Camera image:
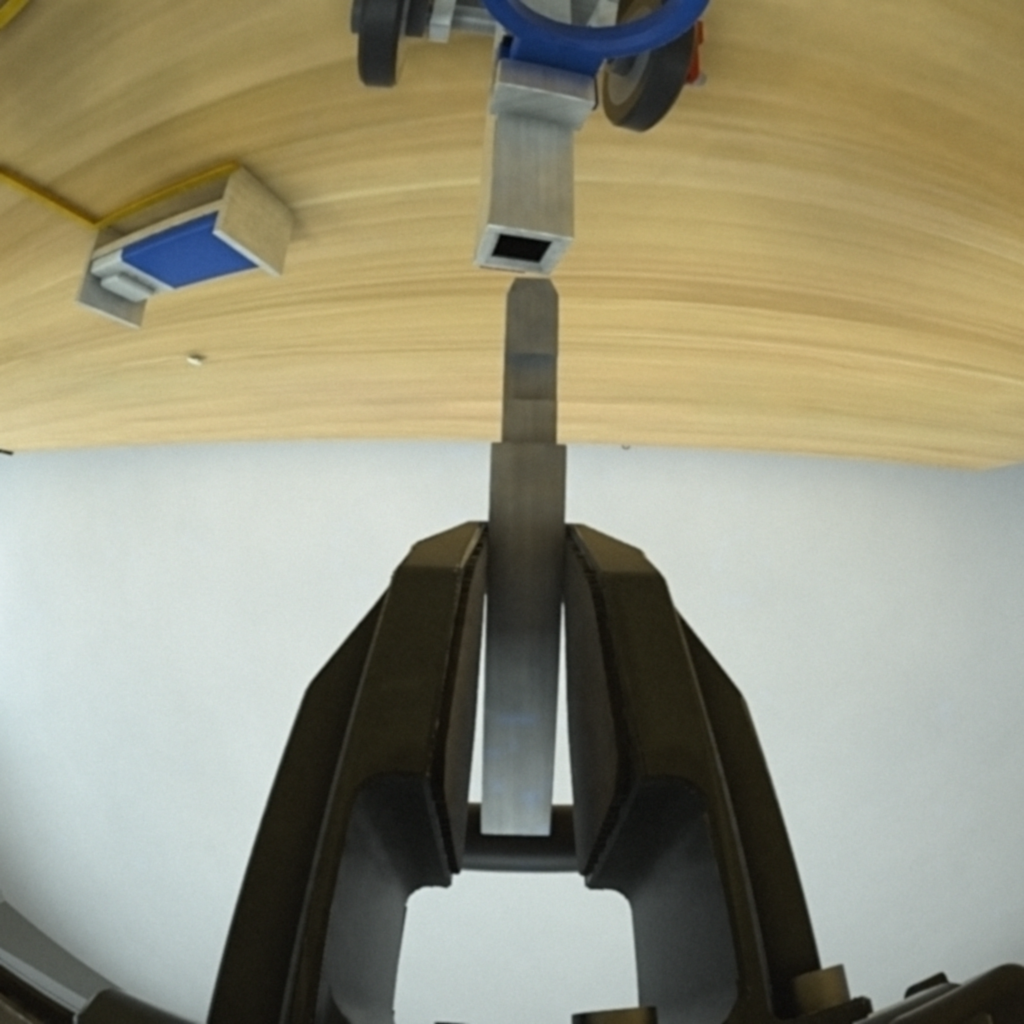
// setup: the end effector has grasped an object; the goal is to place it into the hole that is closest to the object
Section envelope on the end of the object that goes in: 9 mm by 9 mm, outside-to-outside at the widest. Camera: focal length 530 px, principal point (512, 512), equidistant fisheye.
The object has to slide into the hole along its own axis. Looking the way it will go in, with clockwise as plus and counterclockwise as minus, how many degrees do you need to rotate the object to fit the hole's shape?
+13.1°

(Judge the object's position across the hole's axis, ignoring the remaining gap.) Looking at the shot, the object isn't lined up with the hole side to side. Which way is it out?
Right

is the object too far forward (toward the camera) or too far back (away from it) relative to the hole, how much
too far back, 3.1 mm

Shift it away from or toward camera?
Toward
